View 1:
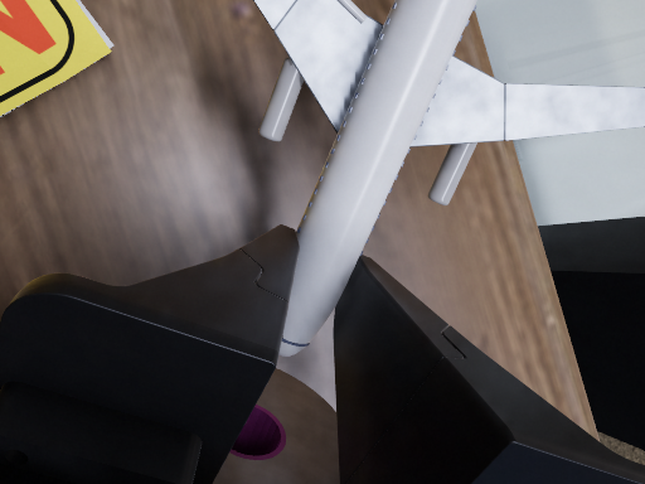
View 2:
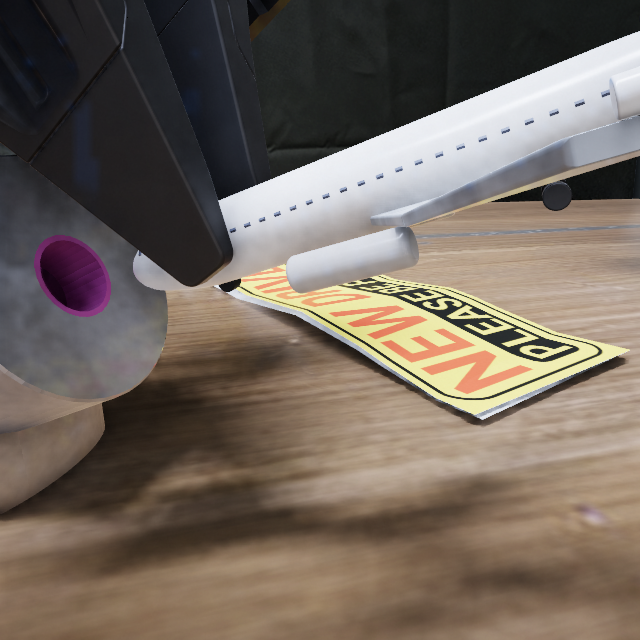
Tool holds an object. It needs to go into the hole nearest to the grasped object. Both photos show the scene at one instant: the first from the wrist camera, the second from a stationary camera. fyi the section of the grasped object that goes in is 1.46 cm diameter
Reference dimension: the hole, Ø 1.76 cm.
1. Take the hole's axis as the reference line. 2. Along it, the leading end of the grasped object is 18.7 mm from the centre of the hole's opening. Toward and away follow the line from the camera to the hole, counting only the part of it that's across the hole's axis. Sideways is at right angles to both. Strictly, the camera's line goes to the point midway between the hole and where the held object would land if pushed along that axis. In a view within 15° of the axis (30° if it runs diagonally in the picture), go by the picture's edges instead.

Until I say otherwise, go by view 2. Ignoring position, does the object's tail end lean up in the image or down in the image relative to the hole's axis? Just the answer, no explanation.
down
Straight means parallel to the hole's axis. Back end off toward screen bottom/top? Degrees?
Toward screen bottom, 5°
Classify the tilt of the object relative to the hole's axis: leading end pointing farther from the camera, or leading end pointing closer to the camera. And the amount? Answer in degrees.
farther, 2°
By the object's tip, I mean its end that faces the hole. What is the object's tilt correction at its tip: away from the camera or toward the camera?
The tip needs 2° toward the camera.
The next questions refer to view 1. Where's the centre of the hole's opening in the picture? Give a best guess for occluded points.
(246, 428)
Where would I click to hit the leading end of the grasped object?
(279, 354)
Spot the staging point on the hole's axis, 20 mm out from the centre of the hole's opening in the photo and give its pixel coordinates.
(273, 362)
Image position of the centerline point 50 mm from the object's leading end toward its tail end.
(360, 163)
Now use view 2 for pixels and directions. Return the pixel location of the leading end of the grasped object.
(138, 272)
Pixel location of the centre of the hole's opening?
(75, 275)
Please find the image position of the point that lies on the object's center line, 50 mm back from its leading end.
(344, 202)
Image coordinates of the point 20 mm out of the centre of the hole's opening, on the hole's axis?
(135, 244)
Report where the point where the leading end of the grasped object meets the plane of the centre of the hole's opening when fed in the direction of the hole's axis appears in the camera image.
(81, 300)
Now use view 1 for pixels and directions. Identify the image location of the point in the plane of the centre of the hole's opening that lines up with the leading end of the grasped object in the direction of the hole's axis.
(254, 414)
